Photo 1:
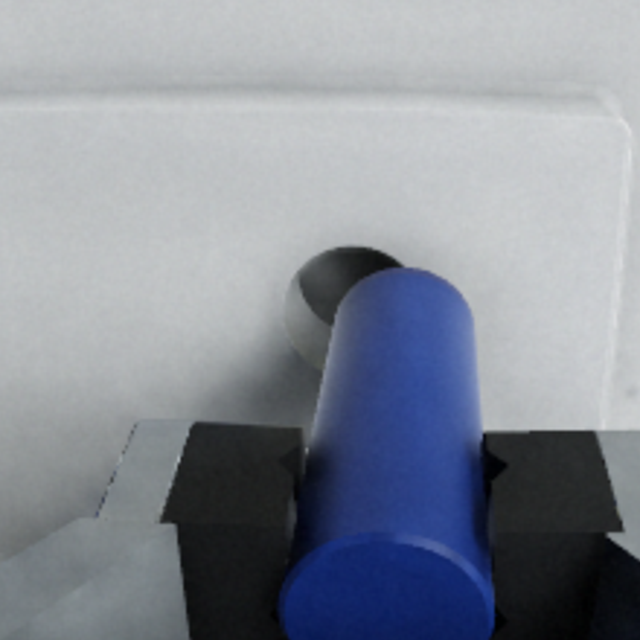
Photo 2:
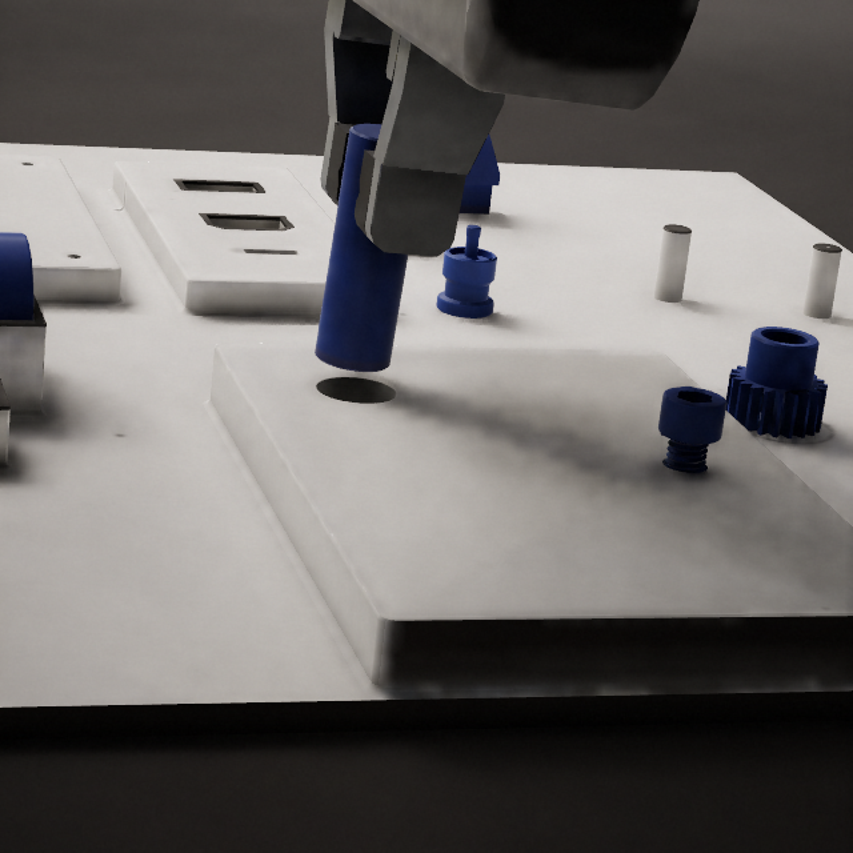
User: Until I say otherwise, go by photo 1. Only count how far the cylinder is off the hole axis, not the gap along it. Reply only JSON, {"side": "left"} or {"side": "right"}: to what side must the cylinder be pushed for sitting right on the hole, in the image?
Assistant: {"side": "left"}
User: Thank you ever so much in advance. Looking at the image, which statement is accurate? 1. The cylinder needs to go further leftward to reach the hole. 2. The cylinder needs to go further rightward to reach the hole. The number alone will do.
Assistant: 1
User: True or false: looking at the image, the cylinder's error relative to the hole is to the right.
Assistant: True
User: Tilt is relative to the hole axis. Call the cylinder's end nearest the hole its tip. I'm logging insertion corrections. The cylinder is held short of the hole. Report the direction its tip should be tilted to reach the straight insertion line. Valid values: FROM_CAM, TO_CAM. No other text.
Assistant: FROM_CAM
